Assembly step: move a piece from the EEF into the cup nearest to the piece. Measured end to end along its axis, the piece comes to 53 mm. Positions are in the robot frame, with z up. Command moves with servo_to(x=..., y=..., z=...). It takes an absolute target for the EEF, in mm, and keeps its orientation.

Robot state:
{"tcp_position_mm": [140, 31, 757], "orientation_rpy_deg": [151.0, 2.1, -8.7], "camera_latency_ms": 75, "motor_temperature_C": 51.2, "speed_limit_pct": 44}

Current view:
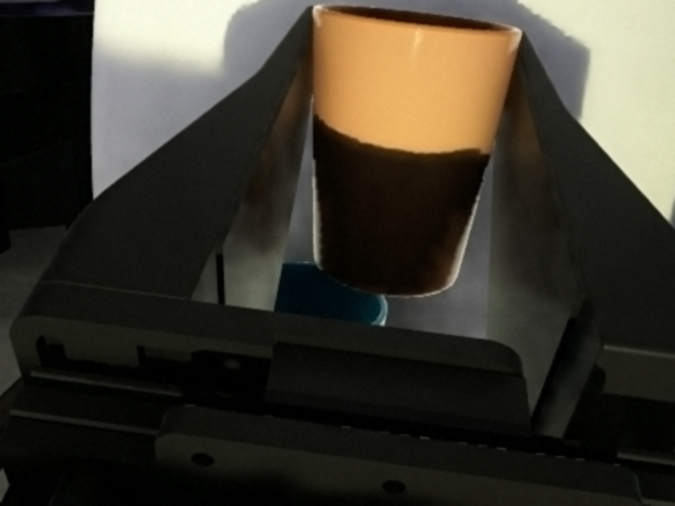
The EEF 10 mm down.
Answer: servo_to(x=140, y=31, z=747)
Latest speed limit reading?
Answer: 44%
